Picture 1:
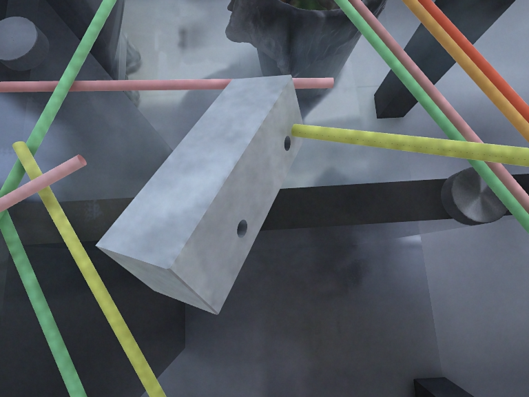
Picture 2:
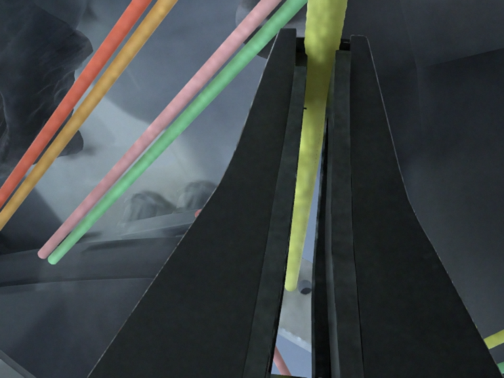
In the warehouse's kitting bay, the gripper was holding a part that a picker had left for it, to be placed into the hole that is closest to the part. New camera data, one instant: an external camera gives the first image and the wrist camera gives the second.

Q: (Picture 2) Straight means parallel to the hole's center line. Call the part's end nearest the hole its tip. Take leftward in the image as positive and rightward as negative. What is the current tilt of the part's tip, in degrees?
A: 6°
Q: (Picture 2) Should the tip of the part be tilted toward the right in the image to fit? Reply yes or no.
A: yes
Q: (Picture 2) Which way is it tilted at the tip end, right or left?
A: left
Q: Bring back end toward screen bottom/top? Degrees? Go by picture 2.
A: Toward screen top, 3°
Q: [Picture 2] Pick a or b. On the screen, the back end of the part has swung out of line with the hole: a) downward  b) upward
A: a
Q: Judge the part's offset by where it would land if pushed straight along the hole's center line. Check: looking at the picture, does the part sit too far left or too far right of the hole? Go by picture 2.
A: Too far left
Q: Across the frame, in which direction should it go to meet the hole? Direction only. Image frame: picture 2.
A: right
